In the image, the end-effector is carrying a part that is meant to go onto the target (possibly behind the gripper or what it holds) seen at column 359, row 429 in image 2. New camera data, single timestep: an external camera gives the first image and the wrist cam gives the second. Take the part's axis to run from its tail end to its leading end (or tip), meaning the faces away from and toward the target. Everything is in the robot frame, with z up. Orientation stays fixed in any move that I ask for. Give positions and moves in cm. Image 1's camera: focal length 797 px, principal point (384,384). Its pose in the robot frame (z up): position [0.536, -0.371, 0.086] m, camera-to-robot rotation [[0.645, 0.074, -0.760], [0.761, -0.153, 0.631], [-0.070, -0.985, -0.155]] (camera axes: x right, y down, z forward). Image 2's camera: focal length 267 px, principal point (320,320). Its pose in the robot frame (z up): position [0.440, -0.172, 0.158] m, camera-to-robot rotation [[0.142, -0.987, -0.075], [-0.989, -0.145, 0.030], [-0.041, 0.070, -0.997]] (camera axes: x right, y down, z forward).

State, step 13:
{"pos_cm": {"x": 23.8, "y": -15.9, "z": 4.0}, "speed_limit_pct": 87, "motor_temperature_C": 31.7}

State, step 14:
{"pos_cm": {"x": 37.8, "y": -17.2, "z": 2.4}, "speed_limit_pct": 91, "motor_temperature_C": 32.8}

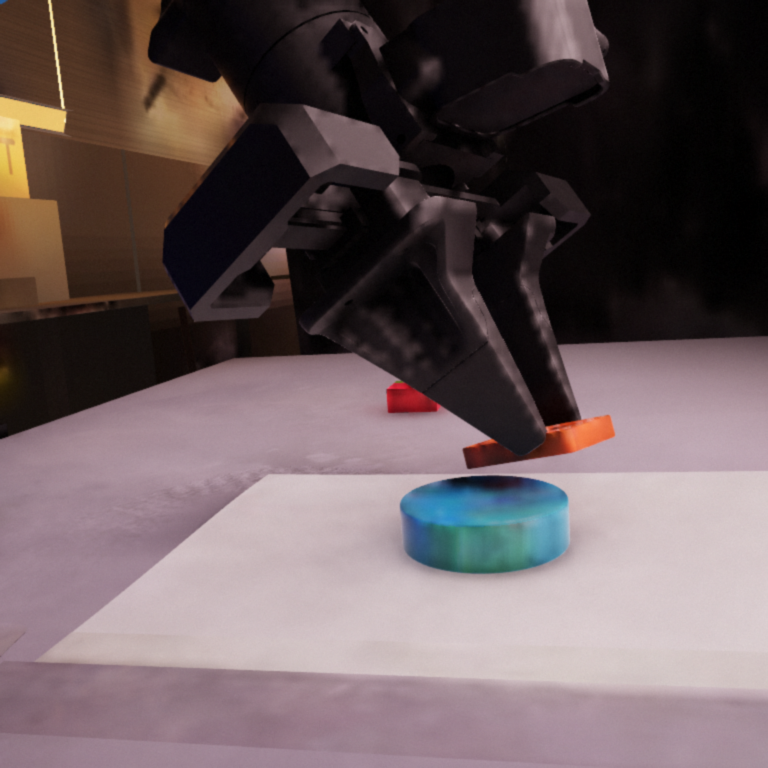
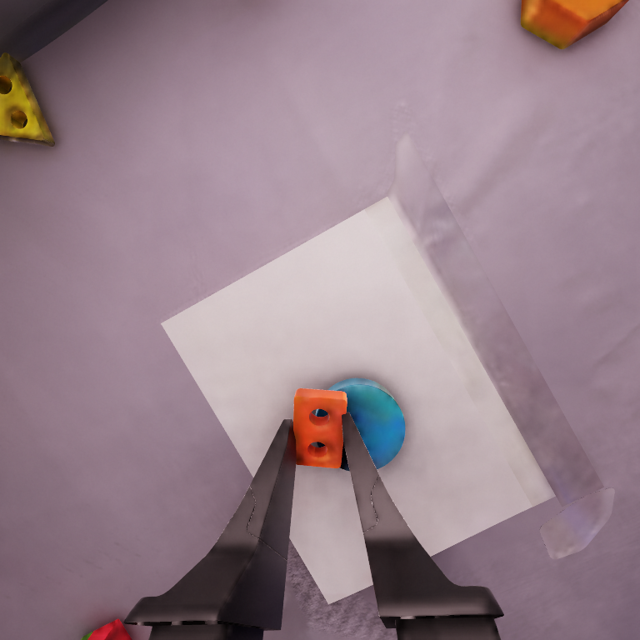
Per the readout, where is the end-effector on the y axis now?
-17.2
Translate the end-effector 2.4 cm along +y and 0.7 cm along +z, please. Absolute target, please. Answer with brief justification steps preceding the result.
Now at {"x": 37.8, "y": -17.2, "z": 2.4}
Move by {"x": 0.0, "y": 2.4, "z": 0.7}
x: 37.8 + 0.0 = 37.8
y: -17.2 + 2.4 = -14.8
z: 2.4 + 0.7 = 3.1
=> {"x": 37.8, "y": -14.8, "z": 3.1}
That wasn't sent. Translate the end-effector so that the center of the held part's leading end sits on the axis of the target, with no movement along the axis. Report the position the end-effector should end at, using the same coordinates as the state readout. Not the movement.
{"x": 37.4, "y": -19.5, "z": 2.4}
